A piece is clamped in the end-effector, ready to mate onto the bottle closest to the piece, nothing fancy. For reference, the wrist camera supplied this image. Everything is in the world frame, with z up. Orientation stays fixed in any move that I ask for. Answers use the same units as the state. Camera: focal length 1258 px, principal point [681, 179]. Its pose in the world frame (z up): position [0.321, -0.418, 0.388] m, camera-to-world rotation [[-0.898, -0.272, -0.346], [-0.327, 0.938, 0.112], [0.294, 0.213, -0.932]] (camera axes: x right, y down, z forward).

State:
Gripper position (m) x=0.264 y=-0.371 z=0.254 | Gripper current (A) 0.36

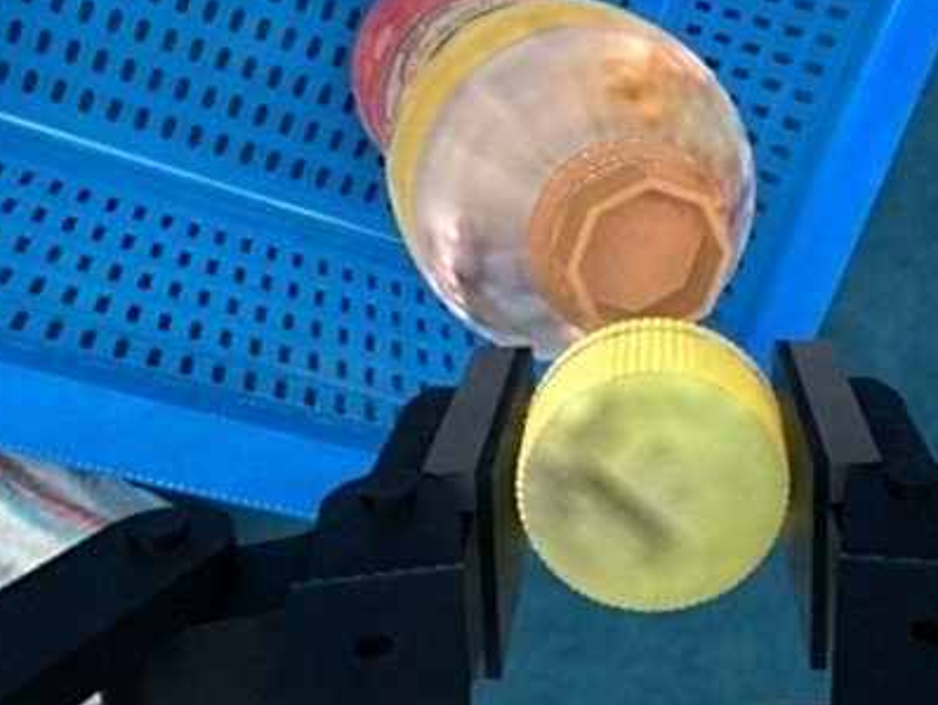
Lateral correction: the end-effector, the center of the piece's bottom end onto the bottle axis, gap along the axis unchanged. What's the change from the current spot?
x=-0.006 y=-0.013 z=0.000

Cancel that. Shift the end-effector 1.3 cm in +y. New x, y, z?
x=0.264 y=-0.358 z=0.254
